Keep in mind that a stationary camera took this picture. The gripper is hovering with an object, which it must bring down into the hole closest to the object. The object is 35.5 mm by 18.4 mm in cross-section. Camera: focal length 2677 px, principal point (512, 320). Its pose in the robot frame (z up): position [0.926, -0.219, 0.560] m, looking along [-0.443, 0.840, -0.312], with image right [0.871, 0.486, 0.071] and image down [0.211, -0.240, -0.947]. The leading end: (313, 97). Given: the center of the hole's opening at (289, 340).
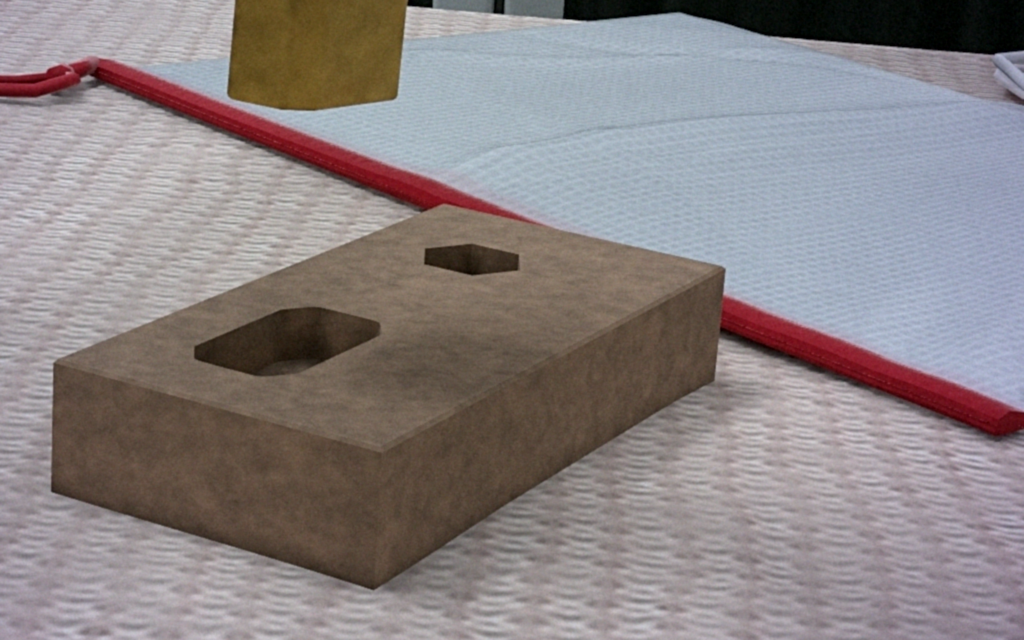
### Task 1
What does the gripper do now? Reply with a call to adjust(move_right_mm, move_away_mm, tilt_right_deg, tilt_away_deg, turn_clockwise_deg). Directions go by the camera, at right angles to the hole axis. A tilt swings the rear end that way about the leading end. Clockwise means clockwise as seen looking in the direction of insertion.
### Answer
adjust(-2.2, -4.1, -3, -5, -1)
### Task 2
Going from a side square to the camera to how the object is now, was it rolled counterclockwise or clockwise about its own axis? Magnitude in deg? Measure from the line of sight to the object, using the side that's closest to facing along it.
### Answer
Clockwise, 33.4°
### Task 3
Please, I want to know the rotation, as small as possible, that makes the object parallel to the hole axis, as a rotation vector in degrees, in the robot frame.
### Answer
[6, 0, 0]
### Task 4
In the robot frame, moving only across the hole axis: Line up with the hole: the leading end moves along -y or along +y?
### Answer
-y
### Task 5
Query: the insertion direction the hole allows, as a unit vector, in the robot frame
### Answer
[0.00, 0.00, -1.00]
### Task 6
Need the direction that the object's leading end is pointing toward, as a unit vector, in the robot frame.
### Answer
[0.01, -0.10, -1.00]
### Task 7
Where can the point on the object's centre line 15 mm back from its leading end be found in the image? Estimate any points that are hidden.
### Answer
(322, 11)
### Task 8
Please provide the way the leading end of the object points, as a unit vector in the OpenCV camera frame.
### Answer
[-0.11, 0.97, 0.23]
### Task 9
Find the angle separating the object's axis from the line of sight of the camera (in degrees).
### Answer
81.2°
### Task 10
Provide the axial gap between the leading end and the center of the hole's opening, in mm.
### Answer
42.9 mm
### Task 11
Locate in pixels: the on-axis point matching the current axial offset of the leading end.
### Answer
(300, 102)
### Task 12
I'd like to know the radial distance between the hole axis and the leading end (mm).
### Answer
4.6 mm
